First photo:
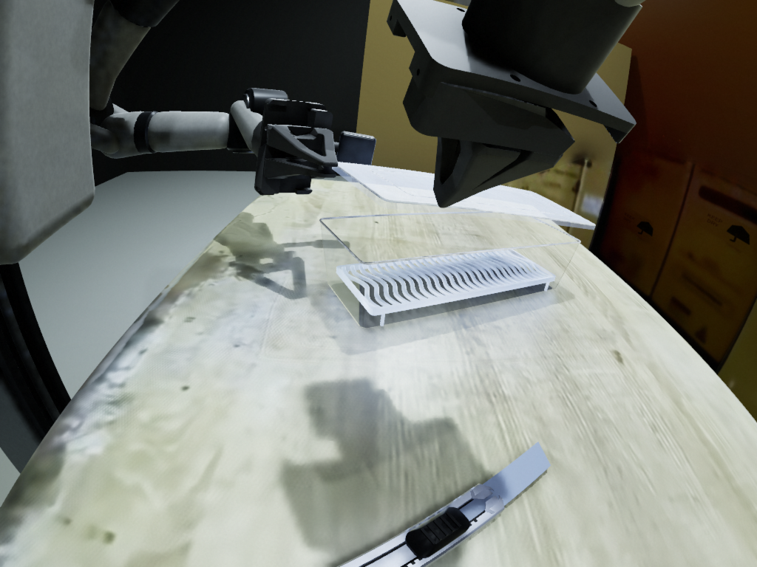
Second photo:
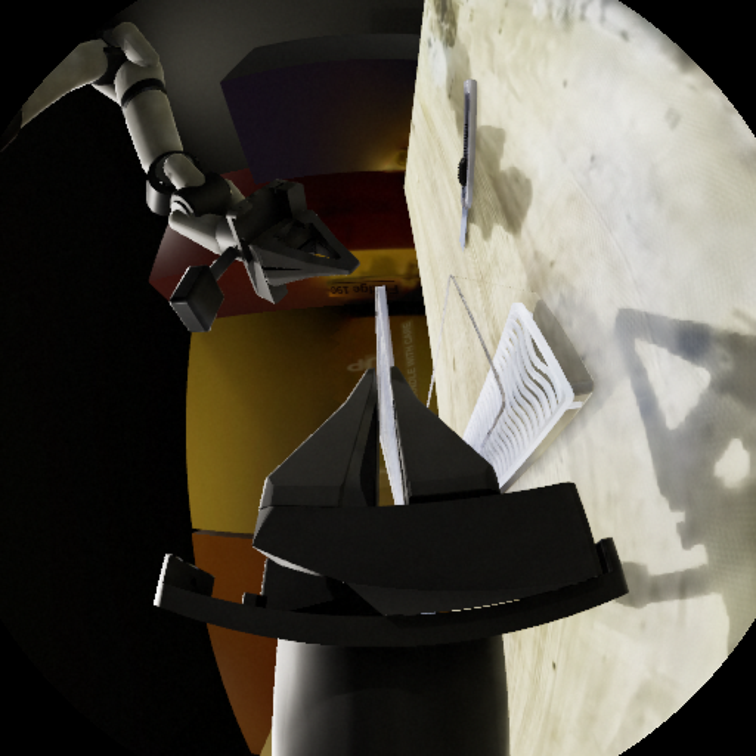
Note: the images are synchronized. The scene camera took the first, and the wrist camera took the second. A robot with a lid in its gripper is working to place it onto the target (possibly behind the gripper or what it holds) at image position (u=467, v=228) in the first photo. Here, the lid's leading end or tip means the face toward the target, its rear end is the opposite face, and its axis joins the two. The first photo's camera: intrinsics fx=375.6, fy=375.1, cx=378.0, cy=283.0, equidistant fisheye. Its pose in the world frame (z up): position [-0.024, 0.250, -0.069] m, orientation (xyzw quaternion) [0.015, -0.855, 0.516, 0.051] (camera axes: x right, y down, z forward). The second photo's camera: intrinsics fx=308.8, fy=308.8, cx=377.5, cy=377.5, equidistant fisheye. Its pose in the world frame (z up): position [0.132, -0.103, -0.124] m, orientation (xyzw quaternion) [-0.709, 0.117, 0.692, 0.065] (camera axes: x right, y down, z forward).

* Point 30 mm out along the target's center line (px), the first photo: [473, 200]
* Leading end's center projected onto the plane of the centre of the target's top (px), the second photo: [436, 451]
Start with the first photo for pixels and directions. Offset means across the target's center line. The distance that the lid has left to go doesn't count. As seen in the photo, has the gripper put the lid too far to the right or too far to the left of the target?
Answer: It has put it too far to the right.
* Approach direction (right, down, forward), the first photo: [-0.10, 0.88, 0.46]
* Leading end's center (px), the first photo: [483, 199]
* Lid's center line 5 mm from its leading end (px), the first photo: [484, 194]
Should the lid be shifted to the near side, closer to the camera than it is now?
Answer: Yes
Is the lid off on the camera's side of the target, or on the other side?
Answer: the other side
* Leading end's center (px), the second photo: [401, 455]
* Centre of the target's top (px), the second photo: [438, 445]
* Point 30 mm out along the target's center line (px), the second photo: [404, 448]
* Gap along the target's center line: 32 mm
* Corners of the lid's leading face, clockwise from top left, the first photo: [330, 167], [531, 195], [595, 230], [383, 208]
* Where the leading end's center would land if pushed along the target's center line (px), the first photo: [477, 228]
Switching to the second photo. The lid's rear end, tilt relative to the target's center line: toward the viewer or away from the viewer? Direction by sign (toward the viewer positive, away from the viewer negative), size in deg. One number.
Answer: -6.3
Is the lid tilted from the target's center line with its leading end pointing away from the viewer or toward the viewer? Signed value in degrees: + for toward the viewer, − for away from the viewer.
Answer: 6.3
